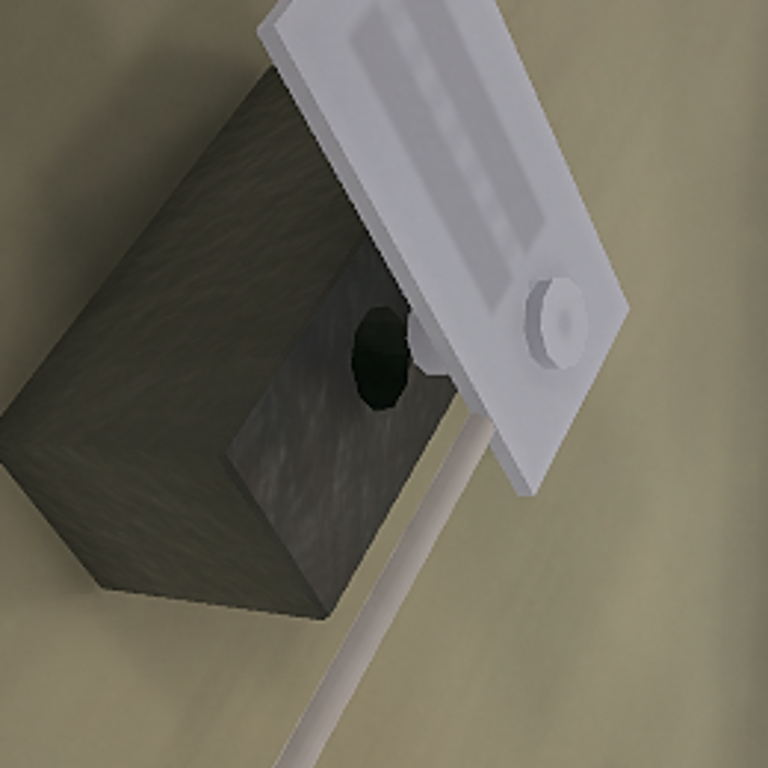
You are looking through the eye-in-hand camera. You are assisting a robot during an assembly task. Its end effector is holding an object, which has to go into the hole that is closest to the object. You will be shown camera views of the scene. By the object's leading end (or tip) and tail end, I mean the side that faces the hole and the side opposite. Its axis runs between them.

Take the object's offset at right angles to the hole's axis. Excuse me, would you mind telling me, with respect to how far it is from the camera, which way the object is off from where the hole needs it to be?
Too far from the camera
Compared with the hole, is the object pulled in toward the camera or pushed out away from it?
Pushed out
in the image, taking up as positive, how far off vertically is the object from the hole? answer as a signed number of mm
+1.8 mm
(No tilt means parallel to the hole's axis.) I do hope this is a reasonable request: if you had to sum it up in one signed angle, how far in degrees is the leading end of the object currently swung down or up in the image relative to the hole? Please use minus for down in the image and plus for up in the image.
-4°
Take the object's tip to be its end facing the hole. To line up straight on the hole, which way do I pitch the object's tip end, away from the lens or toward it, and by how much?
Toward the lens, 3°
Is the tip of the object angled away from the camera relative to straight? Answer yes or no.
yes
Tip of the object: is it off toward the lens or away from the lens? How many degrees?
Away from the lens, 3°
